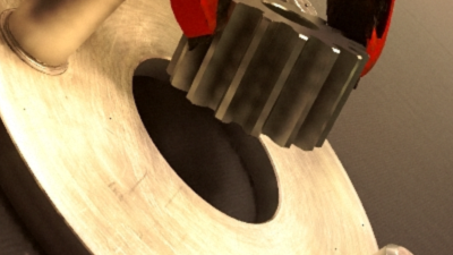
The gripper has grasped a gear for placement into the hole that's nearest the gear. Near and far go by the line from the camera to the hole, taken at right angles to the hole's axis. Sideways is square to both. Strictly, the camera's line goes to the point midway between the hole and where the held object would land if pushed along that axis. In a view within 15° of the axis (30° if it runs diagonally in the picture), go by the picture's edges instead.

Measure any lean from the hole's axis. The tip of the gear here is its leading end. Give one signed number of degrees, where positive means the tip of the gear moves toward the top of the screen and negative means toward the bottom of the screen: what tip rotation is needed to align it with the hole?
22.7
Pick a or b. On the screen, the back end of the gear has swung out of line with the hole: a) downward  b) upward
b
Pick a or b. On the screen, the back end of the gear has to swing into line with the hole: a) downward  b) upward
a
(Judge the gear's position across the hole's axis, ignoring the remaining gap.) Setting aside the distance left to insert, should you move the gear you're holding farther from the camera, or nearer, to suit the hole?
Nearer
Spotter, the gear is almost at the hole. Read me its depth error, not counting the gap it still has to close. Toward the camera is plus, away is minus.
-1.3 mm
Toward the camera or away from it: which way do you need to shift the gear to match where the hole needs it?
Toward
